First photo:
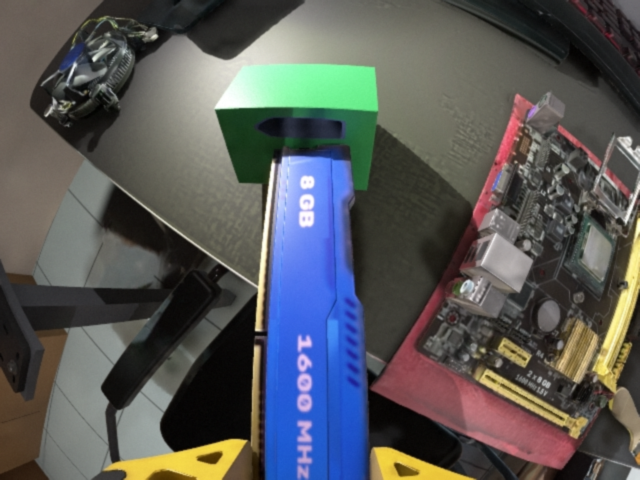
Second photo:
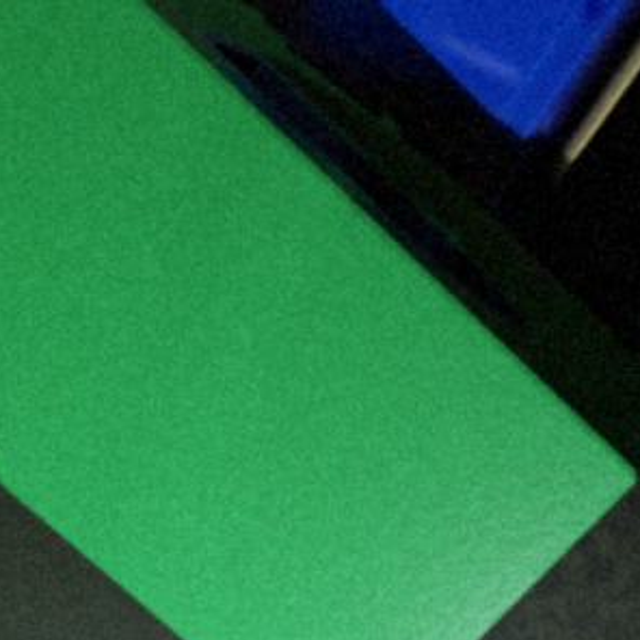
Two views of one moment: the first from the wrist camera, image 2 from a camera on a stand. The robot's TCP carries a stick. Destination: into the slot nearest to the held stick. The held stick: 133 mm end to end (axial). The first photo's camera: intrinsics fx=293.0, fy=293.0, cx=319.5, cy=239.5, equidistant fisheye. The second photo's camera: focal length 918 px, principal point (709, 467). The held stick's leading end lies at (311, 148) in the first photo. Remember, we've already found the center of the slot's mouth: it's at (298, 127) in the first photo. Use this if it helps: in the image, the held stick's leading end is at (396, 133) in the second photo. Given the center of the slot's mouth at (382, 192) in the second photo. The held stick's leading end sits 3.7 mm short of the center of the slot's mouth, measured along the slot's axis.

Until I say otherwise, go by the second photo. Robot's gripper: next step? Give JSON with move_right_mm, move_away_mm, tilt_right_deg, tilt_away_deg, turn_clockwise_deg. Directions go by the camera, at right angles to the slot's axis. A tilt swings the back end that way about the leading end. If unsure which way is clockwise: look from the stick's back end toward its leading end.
{"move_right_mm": 2.5, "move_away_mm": -9.8, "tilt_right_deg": 6, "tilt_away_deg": -4, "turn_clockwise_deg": 0}
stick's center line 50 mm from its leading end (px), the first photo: (309, 250)
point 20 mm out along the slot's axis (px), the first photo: (290, 158)
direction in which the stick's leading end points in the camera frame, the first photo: [-0.01, -0.87, 0.49]
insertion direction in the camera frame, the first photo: [0.11, -0.85, 0.52]
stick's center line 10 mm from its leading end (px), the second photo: (450, 53)
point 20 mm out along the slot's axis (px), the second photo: (517, 32)
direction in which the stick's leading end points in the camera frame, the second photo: [-0.62, 0.77, 0.16]
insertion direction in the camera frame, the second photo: [-0.70, 0.69, 0.18]
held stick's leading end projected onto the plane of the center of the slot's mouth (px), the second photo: (374, 160)
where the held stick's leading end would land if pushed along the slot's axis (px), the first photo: (312, 143)
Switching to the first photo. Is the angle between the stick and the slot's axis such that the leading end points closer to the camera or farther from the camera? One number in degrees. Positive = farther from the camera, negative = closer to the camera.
-0.4
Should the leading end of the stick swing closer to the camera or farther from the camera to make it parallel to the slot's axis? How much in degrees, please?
farther, 0.4 degrees
